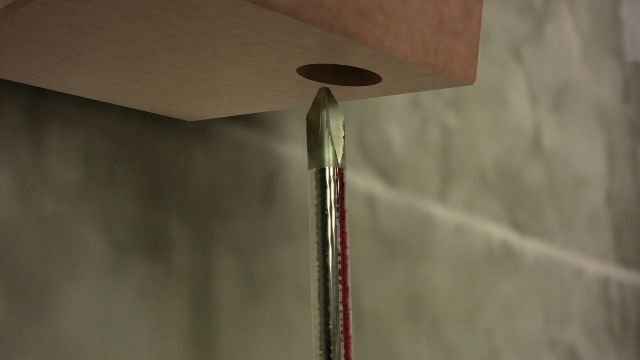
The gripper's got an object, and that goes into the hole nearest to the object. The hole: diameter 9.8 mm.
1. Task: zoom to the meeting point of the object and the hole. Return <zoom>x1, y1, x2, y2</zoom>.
<zoom>200, 20, 480, 300</zoom>
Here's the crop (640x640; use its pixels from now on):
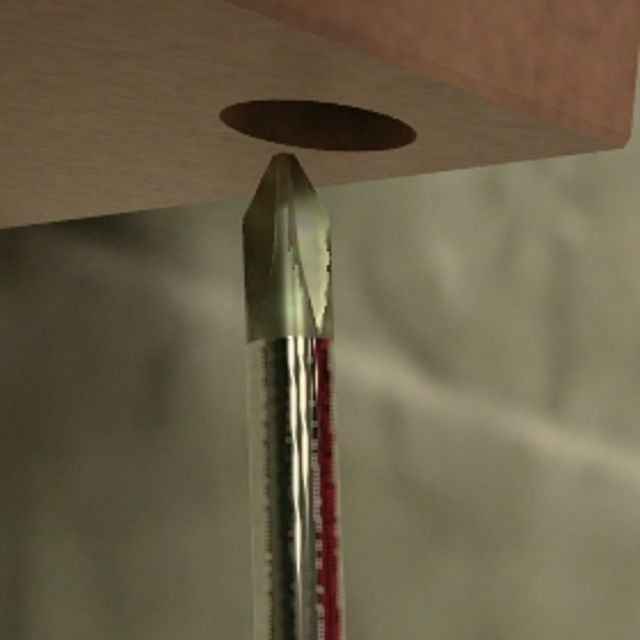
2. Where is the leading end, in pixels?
(283, 155)
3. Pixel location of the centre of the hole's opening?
(318, 127)
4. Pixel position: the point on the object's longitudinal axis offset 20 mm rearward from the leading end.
(297, 552)
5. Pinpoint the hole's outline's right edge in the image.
(416, 138)
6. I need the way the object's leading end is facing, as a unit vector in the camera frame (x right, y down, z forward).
[-0.03, -0.99, 0.16]
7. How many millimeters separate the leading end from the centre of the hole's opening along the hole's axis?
1.1 mm
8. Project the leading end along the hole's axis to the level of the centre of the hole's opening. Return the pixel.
(286, 133)
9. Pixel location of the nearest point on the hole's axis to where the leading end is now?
(315, 149)
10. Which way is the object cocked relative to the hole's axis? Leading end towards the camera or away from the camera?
away
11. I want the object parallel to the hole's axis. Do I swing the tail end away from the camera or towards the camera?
away
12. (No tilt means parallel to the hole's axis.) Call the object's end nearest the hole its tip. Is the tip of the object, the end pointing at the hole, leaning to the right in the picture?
No
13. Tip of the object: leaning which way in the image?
Left
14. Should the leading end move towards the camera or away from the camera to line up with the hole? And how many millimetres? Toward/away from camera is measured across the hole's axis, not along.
towards, 2.0 mm
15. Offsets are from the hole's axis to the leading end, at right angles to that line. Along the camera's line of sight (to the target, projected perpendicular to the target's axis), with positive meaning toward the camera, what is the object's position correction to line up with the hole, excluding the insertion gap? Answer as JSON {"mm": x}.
{"mm": 2.0}
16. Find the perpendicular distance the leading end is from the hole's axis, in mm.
2.6 mm
